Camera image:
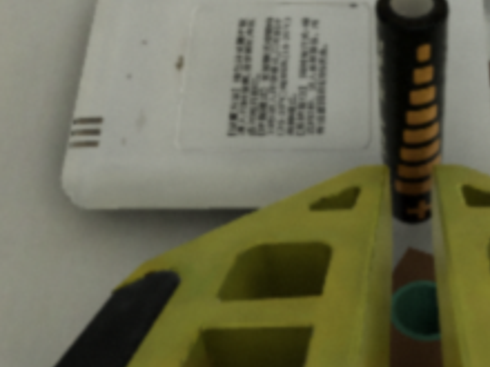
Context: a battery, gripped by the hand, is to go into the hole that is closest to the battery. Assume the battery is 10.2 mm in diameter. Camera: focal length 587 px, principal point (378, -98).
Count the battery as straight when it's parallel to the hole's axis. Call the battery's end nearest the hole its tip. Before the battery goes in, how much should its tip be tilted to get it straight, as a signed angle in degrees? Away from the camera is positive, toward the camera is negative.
-23°
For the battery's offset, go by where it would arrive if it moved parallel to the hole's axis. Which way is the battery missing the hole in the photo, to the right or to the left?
It's missing it to the left.
